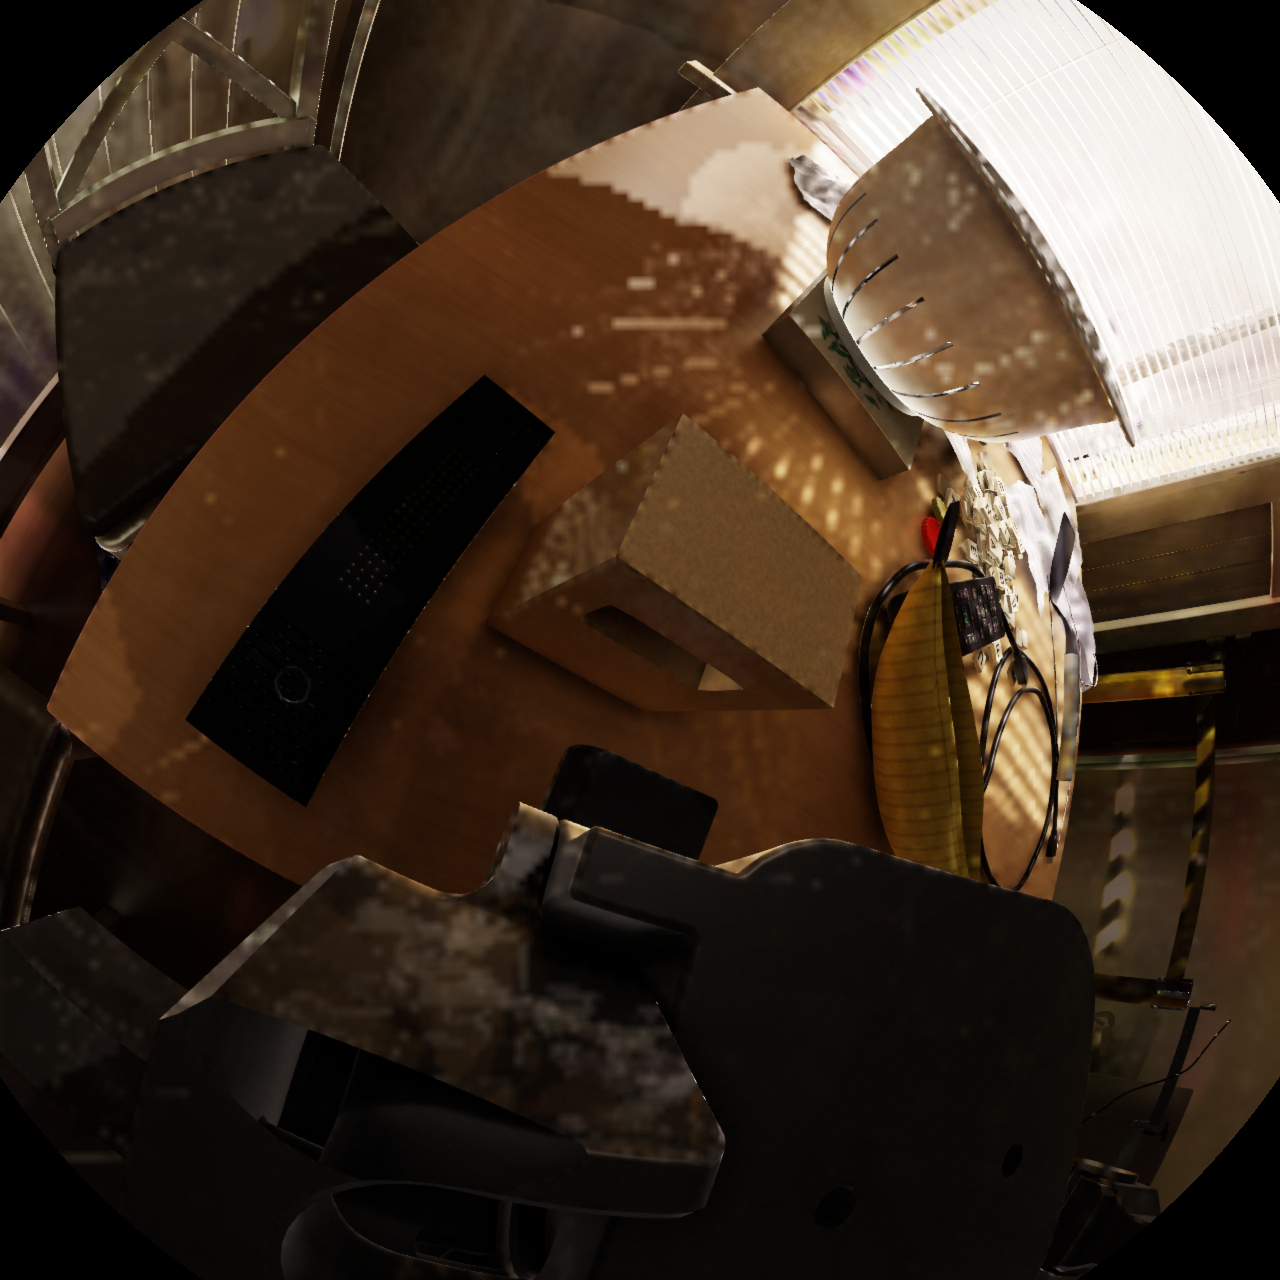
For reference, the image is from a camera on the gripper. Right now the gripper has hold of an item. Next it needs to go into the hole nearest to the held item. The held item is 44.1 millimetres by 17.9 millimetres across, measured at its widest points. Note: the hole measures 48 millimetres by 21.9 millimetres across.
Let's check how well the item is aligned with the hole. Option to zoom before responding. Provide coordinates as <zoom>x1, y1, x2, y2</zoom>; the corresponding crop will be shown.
<zoom>430, 500, 820, 890</zoom>
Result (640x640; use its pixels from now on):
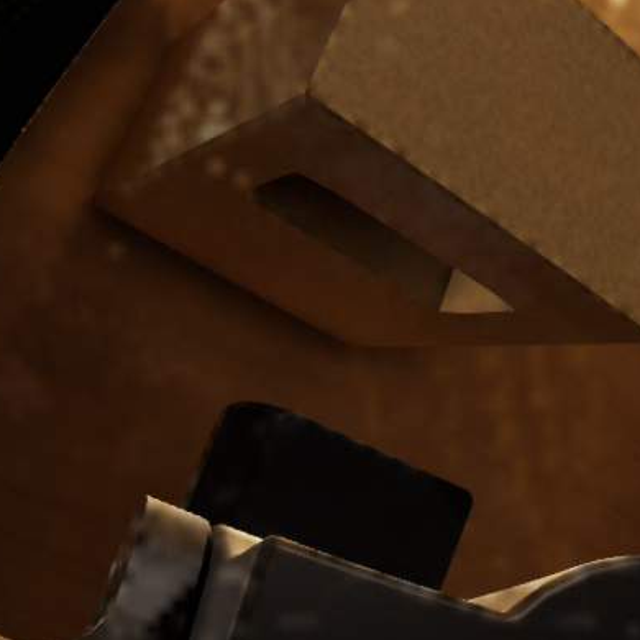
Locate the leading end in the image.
(356, 445)
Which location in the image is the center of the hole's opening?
(380, 252)
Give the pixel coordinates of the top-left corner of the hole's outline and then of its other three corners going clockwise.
(236, 192), (300, 170), (520, 310), (442, 314)
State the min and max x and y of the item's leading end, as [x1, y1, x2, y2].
[236, 394, 473, 491]
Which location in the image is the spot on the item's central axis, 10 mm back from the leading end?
(333, 503)
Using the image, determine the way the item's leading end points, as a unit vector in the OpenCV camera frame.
[0.36, -0.89, 0.29]
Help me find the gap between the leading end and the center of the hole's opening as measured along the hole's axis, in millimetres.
32.1
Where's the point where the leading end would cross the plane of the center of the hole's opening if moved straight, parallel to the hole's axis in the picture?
(422, 266)
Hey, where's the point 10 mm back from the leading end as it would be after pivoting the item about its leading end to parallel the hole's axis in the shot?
(334, 503)
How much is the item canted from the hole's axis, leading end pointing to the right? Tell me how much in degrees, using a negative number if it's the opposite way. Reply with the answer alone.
+1
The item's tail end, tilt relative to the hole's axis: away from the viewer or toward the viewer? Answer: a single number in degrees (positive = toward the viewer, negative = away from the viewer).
-3
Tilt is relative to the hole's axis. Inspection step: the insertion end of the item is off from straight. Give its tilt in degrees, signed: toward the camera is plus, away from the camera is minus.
3°
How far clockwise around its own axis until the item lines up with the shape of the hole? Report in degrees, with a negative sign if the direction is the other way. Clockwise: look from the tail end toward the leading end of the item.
-7
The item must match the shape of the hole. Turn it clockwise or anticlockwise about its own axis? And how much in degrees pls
7° anticlockwise
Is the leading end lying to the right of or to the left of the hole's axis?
right
